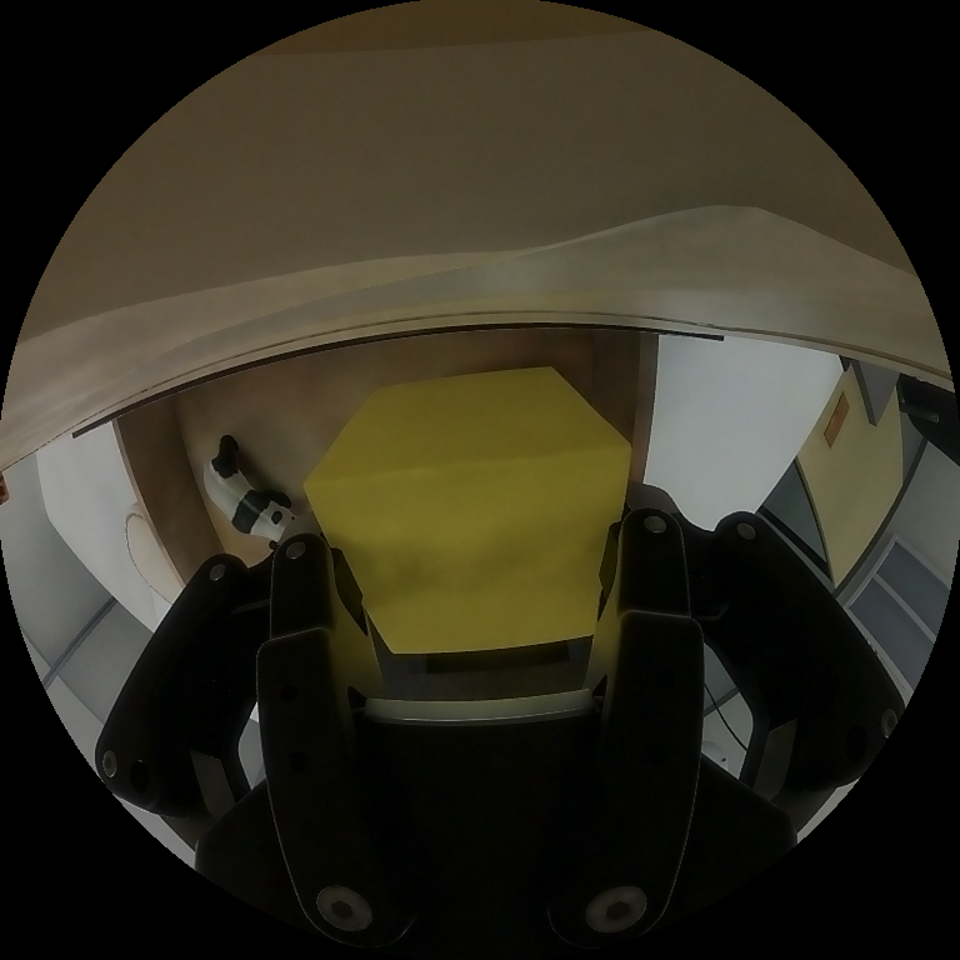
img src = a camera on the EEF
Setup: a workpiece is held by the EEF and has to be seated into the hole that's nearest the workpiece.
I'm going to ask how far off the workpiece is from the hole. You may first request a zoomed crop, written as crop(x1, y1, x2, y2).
crop(250, 320, 730, 800)
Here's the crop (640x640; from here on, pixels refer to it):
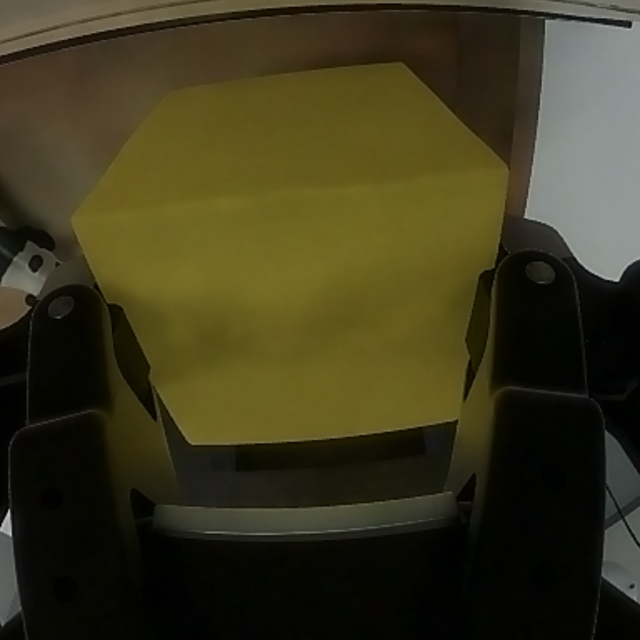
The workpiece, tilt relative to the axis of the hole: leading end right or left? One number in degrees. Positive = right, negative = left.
1
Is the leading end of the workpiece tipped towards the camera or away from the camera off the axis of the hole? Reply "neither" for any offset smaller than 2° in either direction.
towards
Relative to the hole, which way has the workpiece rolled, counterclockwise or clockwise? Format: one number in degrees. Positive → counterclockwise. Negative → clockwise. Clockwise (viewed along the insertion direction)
0
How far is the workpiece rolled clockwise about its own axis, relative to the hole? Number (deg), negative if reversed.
0
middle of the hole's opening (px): (319, 357)
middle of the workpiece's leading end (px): (315, 339)
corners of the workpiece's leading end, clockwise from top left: (218, 275), (404, 254), (458, 422), (188, 447)
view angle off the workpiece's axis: 42°
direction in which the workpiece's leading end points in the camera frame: [0.11, 0.84, 0.53]
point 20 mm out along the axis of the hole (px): (315, 325)
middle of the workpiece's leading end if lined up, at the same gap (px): (317, 339)
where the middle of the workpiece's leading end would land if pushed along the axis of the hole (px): (318, 357)
